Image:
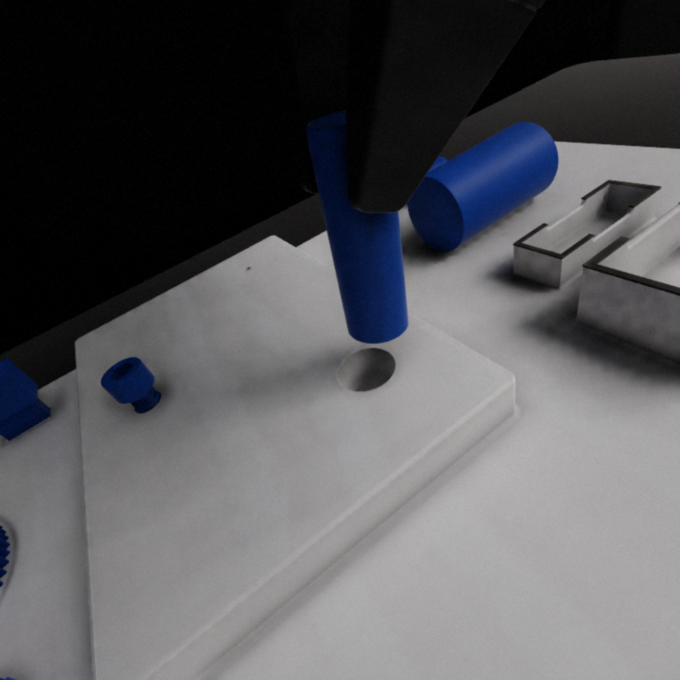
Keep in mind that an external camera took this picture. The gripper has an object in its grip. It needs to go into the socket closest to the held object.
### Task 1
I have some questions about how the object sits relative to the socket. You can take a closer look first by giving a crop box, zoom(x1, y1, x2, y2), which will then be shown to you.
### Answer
zoom(240, 170, 540, 470)
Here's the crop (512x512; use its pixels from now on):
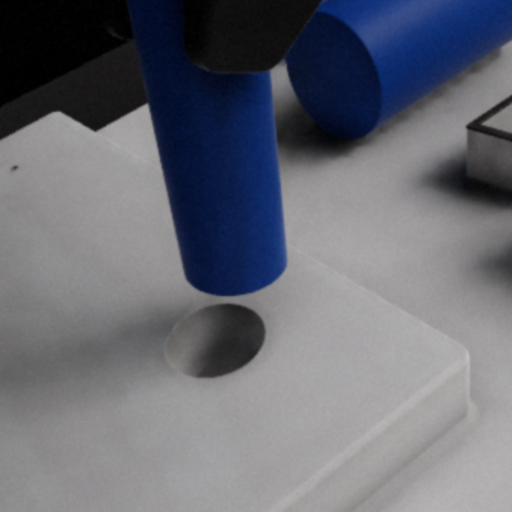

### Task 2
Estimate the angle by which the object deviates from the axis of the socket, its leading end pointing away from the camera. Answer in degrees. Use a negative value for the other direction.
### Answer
-1

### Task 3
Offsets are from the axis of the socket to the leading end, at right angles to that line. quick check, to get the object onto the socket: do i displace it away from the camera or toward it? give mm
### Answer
toward the camera, 1.2 mm

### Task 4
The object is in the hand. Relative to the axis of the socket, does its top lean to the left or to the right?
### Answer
Right

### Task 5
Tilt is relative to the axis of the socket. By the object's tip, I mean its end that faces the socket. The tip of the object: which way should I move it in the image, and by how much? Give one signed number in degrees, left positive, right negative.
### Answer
-6°
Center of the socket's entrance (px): (214, 338)
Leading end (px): (235, 265)
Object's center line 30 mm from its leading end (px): (207, 79)
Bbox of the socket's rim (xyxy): [165, 303, 264, 376]
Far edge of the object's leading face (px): (225, 237)
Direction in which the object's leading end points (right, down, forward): [0.18, 0.77, 0.61]
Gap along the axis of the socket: 12.5 mm
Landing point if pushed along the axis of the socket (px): (251, 321)
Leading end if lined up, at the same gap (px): (195, 282)
